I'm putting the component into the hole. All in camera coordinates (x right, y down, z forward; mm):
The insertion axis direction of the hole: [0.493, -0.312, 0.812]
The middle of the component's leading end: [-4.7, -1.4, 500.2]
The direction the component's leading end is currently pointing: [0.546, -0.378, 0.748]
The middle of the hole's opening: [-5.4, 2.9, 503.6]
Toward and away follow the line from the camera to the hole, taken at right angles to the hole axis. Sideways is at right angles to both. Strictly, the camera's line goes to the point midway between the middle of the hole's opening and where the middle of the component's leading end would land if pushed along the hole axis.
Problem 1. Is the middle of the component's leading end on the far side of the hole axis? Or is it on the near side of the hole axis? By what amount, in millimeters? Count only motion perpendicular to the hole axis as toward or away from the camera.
4.3 mm to the near side
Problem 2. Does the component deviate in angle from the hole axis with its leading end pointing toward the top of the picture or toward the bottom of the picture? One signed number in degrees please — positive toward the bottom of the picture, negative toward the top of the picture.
-2
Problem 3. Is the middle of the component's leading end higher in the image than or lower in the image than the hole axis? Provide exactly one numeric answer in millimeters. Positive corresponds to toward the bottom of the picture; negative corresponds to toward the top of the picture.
-3.3
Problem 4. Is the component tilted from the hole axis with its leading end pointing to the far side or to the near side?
Near side
